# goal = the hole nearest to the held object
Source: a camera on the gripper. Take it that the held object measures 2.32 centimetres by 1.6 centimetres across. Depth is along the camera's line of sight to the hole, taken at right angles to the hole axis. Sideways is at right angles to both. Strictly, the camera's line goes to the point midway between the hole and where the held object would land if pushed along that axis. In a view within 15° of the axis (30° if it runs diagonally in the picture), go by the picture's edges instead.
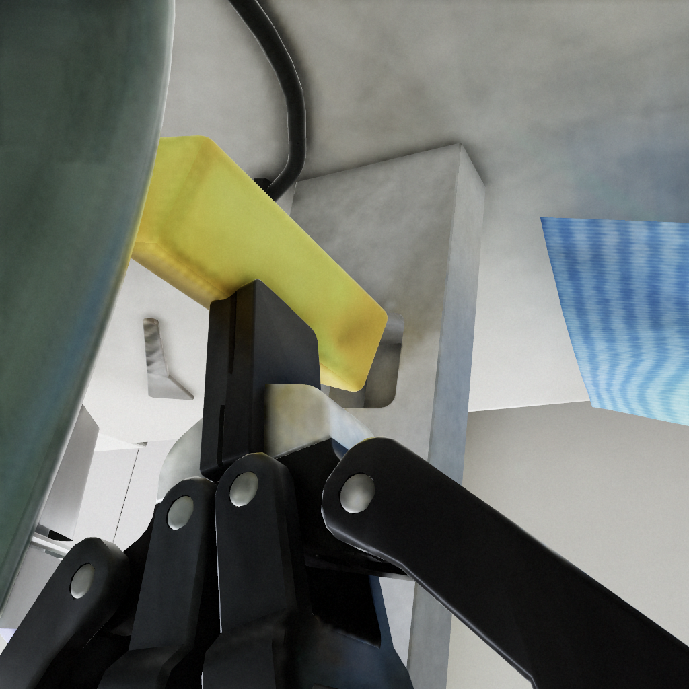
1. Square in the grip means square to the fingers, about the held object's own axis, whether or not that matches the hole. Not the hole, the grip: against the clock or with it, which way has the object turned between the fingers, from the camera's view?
with
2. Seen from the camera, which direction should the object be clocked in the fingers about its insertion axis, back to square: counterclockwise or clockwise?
counterclockwise
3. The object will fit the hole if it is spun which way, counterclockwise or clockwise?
counterclockwise
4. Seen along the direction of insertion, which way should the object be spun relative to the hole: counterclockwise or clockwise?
It should be spun counterclockwise.
